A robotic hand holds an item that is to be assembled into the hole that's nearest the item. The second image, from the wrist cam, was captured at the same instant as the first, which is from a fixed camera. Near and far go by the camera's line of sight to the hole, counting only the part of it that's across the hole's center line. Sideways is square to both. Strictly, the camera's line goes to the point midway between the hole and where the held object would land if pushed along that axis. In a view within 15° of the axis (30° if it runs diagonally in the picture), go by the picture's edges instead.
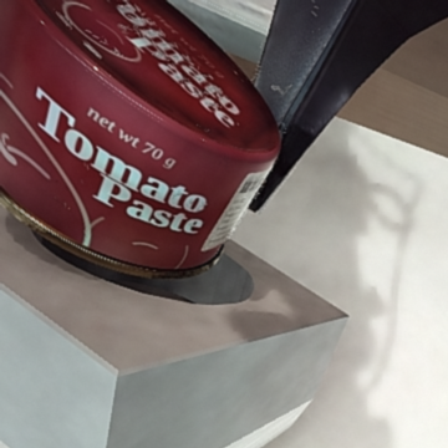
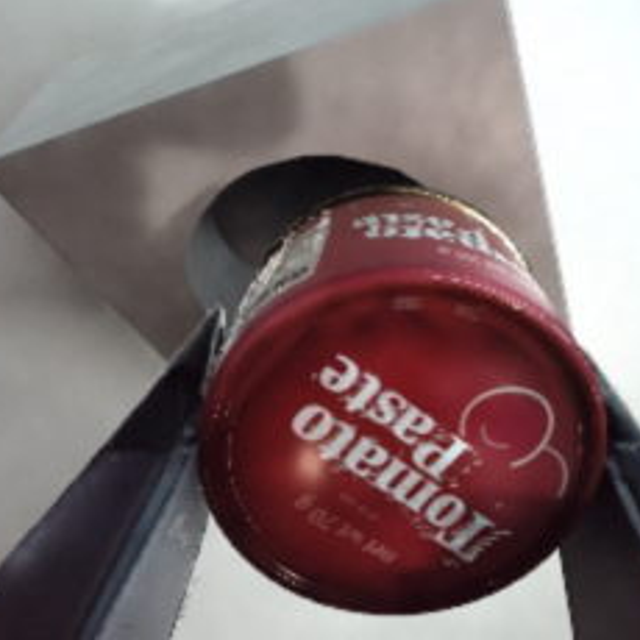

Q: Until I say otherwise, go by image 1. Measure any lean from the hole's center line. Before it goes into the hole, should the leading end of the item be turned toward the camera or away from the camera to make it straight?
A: toward

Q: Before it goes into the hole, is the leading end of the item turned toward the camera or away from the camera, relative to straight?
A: away

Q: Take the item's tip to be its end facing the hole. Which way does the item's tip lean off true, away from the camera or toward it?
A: Away

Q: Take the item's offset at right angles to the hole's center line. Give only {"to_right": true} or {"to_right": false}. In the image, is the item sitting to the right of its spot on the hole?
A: {"to_right": false}

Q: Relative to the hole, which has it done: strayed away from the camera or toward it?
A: toward

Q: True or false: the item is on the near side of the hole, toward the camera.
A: True

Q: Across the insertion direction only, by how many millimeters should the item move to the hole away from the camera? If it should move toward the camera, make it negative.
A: +3 mm

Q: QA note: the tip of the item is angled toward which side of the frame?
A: Left

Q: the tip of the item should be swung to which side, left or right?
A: right

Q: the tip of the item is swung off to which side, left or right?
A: left
